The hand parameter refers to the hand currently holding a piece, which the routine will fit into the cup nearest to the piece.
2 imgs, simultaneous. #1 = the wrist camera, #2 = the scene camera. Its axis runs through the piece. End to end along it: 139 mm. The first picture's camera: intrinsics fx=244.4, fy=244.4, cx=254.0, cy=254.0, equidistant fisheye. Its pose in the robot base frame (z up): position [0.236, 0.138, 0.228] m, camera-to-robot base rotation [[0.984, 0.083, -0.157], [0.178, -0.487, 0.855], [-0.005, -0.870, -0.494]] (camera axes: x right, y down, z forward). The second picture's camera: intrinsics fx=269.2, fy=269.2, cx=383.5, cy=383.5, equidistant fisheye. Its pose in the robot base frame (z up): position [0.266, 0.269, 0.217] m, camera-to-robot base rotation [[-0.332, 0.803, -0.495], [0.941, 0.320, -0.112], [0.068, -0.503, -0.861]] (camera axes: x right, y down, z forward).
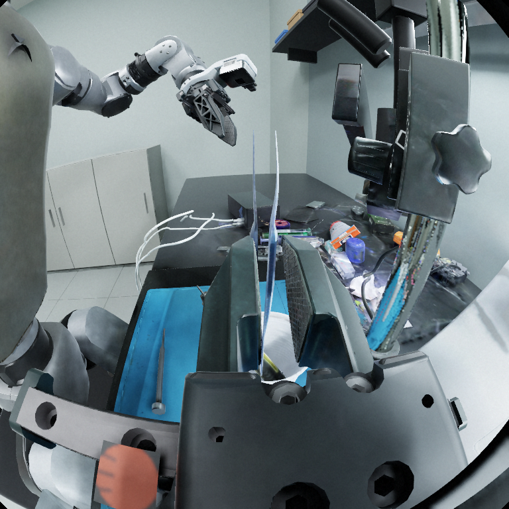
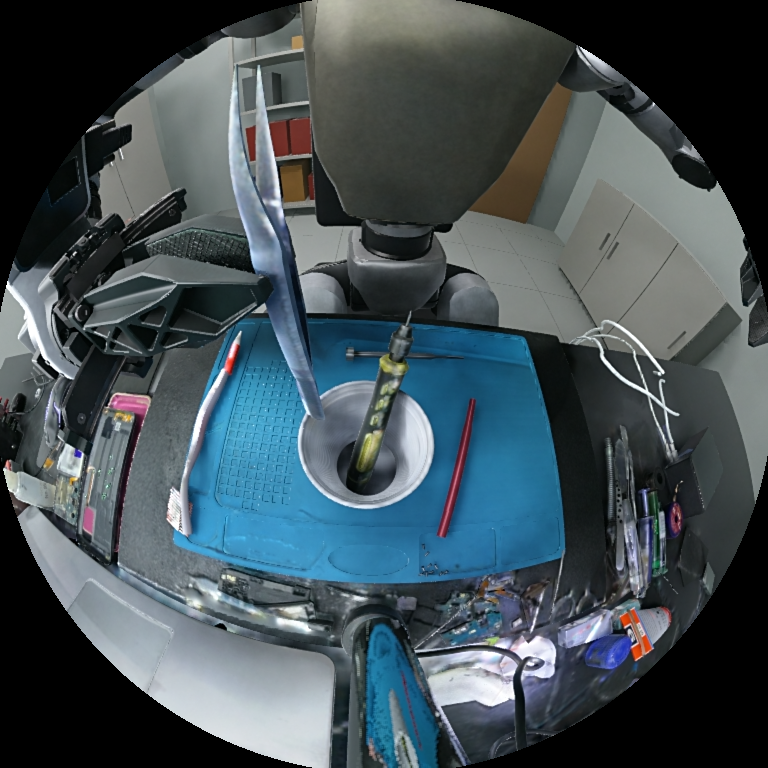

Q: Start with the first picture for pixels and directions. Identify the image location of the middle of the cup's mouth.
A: (267, 342)

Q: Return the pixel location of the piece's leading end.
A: (261, 371)

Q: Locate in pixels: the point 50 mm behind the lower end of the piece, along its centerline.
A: (263, 317)

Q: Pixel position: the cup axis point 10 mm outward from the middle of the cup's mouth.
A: (268, 334)

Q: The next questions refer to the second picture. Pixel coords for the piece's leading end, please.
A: (317, 418)

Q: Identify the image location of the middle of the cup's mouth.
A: (366, 438)

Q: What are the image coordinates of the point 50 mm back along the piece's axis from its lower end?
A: (299, 364)

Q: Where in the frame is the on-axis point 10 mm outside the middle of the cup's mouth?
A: (366, 432)

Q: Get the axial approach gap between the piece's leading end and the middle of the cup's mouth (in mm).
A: 2 mm

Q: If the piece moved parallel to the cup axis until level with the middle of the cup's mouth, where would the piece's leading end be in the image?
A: (318, 419)

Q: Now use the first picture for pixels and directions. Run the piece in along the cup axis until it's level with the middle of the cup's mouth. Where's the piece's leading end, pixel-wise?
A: (261, 372)

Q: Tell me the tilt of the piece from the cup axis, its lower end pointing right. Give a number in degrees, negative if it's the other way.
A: 0

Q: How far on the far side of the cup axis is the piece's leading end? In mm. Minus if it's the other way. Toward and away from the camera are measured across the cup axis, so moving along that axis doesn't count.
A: -27

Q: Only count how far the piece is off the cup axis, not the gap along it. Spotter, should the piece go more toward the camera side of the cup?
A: No

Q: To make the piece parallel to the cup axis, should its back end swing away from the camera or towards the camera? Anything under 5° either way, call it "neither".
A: neither

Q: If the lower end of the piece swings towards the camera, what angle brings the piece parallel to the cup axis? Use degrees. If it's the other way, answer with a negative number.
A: -1

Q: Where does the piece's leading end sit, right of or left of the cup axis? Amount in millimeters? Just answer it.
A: Left, 4 mm

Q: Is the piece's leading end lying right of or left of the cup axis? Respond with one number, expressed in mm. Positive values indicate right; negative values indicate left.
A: -4
